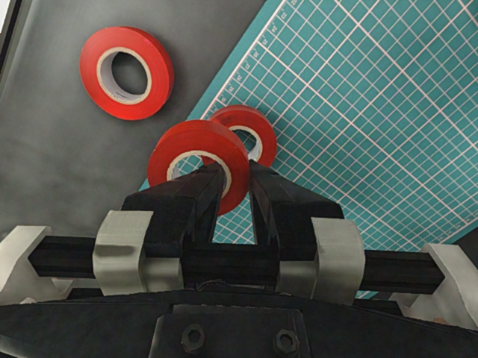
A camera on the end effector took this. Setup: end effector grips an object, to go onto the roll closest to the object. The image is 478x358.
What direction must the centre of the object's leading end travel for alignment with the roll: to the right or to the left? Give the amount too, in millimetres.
Right, 24.0 mm
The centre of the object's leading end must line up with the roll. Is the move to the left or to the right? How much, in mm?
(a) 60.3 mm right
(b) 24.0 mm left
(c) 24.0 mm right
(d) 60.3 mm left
c
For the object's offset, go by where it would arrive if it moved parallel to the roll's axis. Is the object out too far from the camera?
No
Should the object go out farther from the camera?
Yes
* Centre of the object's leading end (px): (202, 164)
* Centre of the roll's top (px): (238, 149)
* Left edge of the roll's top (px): (198, 145)
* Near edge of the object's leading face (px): (204, 118)
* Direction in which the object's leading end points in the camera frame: [-0.03, -0.51, 0.86]
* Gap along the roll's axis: 38.5 mm
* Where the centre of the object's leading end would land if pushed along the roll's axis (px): (207, 141)
